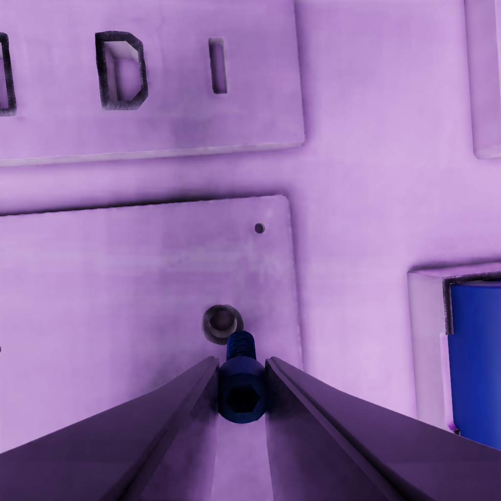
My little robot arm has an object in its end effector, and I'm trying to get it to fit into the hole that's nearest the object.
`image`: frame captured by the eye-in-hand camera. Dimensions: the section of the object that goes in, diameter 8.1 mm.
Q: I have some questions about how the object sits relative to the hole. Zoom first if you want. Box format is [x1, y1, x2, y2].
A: [180, 270, 310, 400]
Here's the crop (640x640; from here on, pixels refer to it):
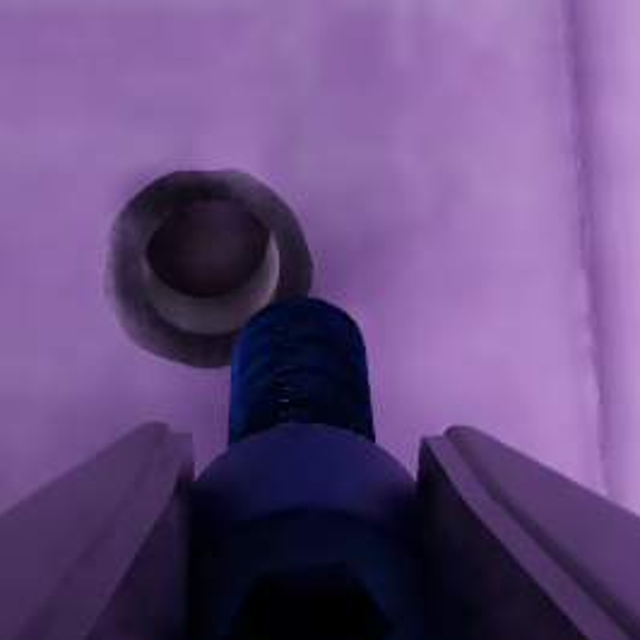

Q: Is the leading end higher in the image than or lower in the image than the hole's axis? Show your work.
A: Leading end at x=299, y=356, hole at x=211, y=268
Gap along the axis ≈ 7.7 mm
Pushed straight in, it lands at x=289, y=323
Its miss has a component of 56.6 px down in the image
Scale that way ≈ 15.37 px/mm
Offset = 56.6 / 15.37 = 3.7 mm
=> Lower

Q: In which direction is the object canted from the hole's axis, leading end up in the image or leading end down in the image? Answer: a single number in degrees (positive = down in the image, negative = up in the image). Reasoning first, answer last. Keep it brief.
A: Leading end at x=299, y=356
20 mm back along its center line: x=304, y=535
If it were straight, that would be at x=334, y=470
The difference has a component of 66.1 px down in the image
At about 20.01 px/mm, that's 66.1 / 20.01 = 3.3 mm
Its rear end leans asin(3.3 / 20) = 9° that way, so its leading end points up in the image
=> -9

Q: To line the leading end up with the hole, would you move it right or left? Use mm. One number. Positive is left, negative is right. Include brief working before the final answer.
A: Leading end at x=299, y=356, hole at x=211, y=268
Gap along the axis ≈ 7.7 mm
Pushed straight in, it lands at x=289, y=323
Its miss has a component of 77.5 px right
Scale that way ≈ 15.48 px/mm
Offset = 77.5 / 15.48 = 5.0 mm
=> +5.0

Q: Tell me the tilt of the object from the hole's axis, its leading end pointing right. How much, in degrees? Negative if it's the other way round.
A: +4

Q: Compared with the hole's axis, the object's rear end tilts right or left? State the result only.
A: Left
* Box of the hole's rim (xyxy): [142, 200, 279, 336]
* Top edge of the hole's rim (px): x=211, y=200
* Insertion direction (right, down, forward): [-0.11, -0.03, 0.99]
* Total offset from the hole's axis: 6.2 mm
